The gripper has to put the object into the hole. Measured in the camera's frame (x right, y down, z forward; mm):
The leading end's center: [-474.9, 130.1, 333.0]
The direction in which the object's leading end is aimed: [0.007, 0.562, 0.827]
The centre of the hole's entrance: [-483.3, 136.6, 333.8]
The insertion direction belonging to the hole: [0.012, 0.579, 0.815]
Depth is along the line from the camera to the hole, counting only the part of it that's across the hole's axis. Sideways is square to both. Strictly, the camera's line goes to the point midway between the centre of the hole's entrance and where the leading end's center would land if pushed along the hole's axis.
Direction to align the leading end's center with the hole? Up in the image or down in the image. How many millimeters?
6.2 mm down
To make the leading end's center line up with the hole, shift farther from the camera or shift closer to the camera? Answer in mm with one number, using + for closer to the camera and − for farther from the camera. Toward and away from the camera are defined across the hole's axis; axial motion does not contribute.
-7.5
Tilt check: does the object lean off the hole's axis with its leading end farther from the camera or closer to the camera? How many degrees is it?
0°
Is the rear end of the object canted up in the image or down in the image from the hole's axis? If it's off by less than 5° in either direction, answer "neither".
neither
